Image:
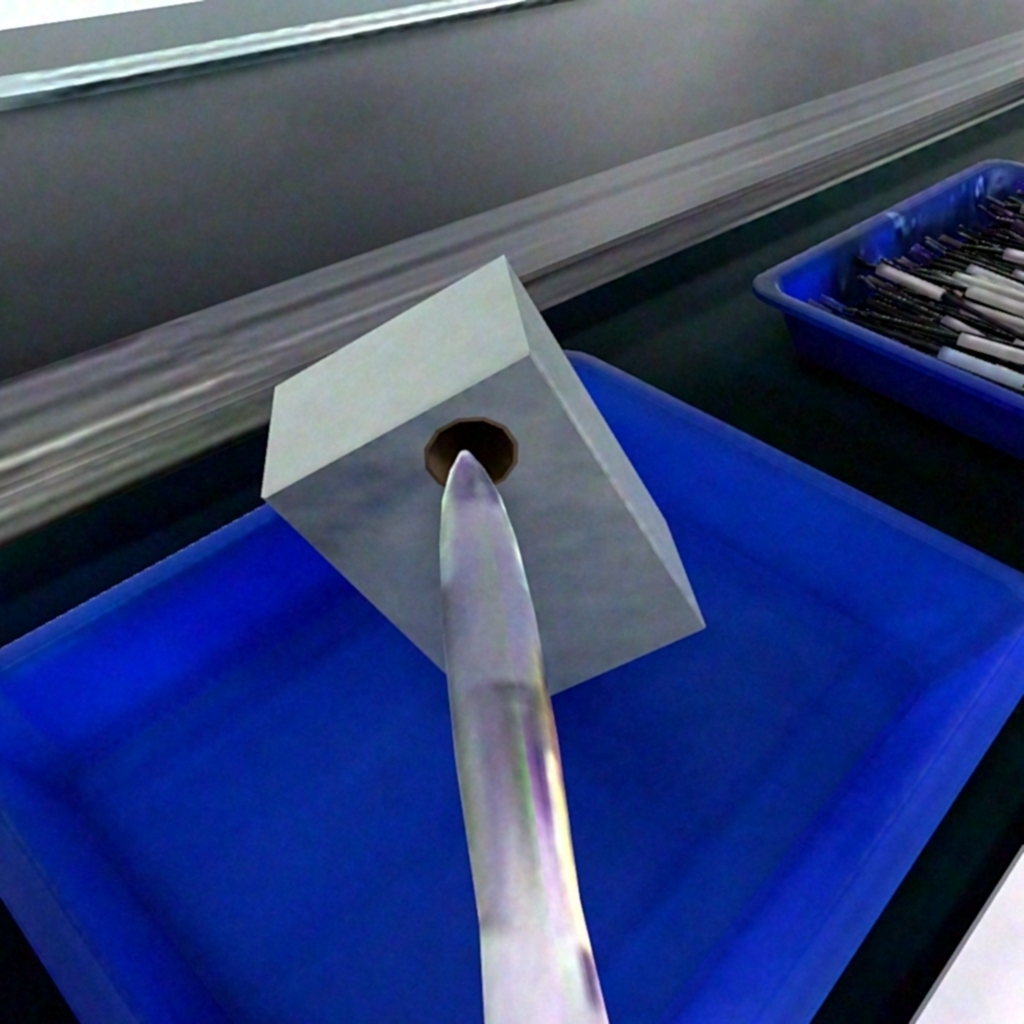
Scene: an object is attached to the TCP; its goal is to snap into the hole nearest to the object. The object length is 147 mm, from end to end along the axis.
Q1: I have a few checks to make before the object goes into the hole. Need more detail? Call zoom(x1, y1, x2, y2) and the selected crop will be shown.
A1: zoom(270, 340, 620, 690)
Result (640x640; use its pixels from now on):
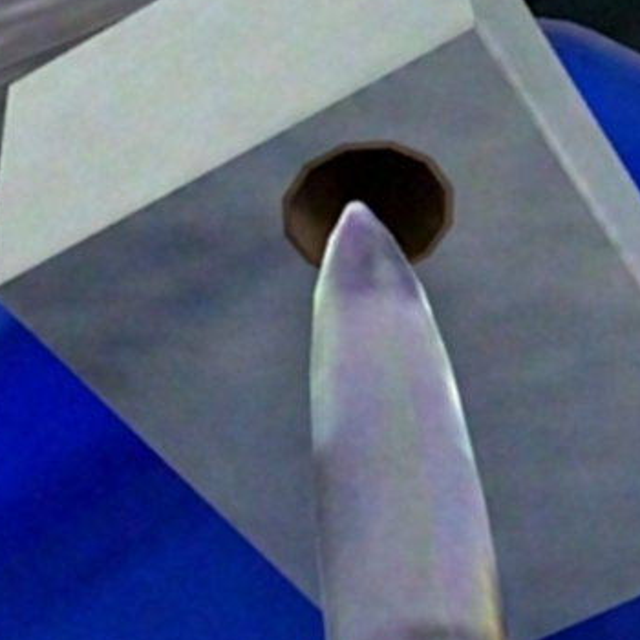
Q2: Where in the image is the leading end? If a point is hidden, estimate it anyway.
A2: [355, 209]
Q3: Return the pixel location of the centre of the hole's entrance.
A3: [368, 211]
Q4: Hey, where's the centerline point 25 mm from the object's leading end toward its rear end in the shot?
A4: [379, 371]
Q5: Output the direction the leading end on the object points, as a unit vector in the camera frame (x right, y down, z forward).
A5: [-0.12, -0.64, 0.76]
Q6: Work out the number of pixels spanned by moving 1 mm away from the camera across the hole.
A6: 7.5
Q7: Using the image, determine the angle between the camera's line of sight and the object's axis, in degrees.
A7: 37
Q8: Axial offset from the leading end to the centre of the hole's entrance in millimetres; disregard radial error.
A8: 3.1 mm
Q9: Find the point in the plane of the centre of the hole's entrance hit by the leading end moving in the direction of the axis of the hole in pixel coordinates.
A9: [353, 191]
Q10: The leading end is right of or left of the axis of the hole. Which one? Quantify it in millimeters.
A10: 1.3 mm left
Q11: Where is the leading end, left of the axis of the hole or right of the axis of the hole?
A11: left
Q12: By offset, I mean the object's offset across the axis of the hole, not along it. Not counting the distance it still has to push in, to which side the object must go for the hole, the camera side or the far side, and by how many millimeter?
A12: To the far side, 3.0 mm.
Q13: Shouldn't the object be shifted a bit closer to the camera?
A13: No
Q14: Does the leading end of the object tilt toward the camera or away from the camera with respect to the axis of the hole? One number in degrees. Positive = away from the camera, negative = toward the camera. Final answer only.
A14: 1
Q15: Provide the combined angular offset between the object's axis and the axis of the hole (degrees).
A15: 1
